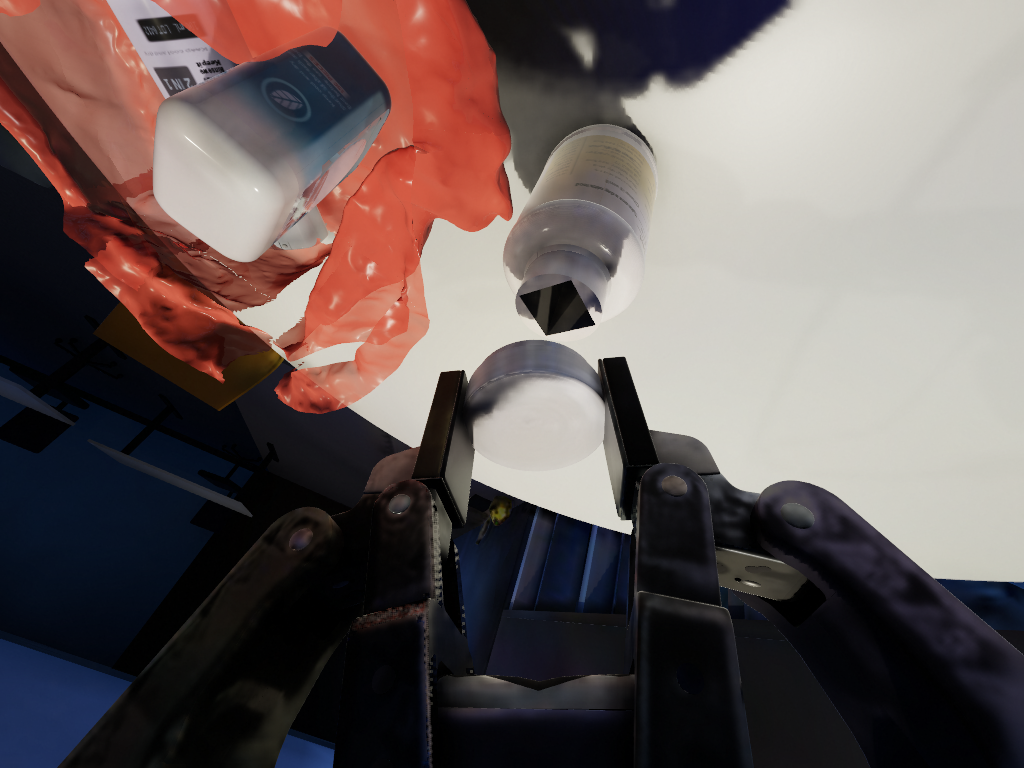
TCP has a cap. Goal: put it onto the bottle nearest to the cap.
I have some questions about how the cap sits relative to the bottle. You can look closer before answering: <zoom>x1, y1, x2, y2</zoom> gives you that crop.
<zoom>420, 230, 700, 510</zoom>
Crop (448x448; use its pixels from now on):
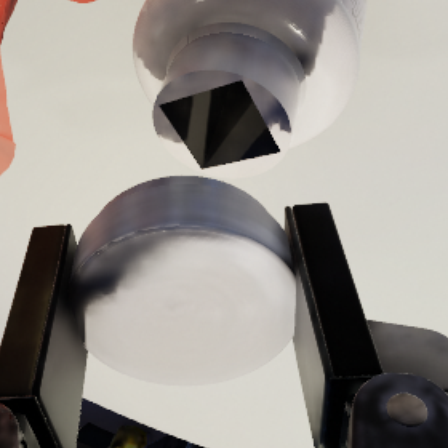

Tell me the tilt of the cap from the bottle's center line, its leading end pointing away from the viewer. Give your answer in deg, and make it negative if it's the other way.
+16

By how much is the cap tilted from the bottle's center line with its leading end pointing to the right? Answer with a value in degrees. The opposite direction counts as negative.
-12

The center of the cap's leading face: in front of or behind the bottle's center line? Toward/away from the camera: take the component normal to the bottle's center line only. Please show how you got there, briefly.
Leading end at (183, 255), bottle at (219, 128)
Gap along the axis ≈ 37.6 mm
Pushed straight on, it lands at (226, 121)
Its miss has a component of 8.7 px toward the viewer
Scale that way ≈ 3.33 px/mm
Offset = 8.7 / 3.33 = 2.6 mm
Final answer: In front

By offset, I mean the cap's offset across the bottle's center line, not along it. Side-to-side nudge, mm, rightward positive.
-0.9 mm

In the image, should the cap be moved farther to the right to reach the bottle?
No

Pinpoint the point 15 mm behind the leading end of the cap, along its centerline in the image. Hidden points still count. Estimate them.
(183, 314)

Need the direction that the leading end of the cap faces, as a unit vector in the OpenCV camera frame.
[0.04, -0.66, 0.75]
